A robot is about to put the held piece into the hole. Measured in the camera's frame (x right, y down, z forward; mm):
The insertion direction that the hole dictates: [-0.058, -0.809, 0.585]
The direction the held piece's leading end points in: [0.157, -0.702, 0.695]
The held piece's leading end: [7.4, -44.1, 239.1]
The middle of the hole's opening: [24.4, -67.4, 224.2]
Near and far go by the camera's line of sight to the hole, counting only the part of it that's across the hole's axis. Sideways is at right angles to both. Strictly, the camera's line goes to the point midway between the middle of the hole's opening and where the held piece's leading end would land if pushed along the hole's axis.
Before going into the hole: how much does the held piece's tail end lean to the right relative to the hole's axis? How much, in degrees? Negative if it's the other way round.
-11
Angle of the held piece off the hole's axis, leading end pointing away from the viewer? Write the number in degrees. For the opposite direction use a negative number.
11
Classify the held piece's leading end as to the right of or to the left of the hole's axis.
left
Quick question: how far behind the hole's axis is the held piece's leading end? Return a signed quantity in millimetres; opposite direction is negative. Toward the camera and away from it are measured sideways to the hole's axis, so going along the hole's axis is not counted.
22.4
